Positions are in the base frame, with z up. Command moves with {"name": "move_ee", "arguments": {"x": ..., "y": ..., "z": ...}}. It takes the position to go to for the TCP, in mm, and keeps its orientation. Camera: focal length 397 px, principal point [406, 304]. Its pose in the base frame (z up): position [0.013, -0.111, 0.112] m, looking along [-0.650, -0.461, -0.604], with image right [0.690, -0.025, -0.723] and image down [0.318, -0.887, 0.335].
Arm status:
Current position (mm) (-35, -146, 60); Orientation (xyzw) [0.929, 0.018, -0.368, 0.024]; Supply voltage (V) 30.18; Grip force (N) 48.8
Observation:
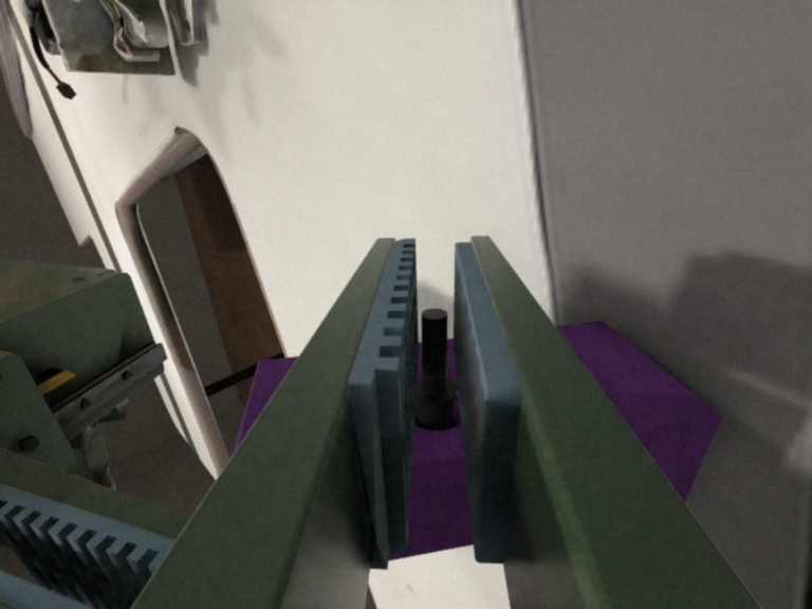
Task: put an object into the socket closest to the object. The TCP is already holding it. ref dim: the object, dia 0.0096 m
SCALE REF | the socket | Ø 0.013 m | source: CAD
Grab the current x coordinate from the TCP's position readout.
-35 mm
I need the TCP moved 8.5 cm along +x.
{"name": "move_ee", "arguments": {"x": 50, "y": -146, "z": 60}}
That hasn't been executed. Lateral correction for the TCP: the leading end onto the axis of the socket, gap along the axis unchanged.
{"name": "move_ee", "arguments": {"x": -36, "y": -146, "z": 59}}
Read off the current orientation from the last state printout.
[0.929, 0.018, -0.368, 0.024]
